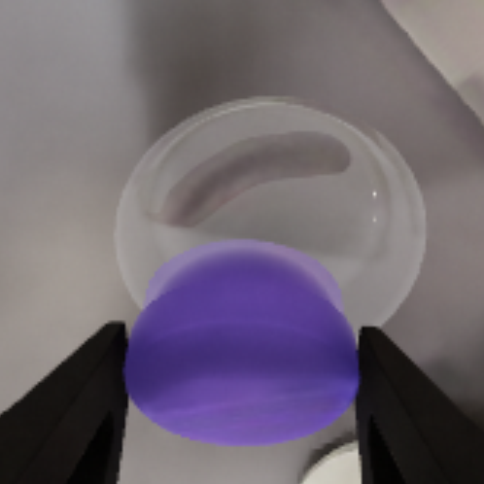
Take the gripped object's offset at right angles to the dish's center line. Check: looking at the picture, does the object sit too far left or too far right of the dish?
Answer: Too far left

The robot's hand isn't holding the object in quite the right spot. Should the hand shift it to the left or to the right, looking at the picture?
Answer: It should shift it to the right.

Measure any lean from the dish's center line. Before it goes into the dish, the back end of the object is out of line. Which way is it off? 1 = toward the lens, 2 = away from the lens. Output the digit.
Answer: 2

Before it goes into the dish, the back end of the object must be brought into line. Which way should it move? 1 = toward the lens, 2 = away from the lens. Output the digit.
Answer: 1

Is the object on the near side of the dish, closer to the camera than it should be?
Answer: No
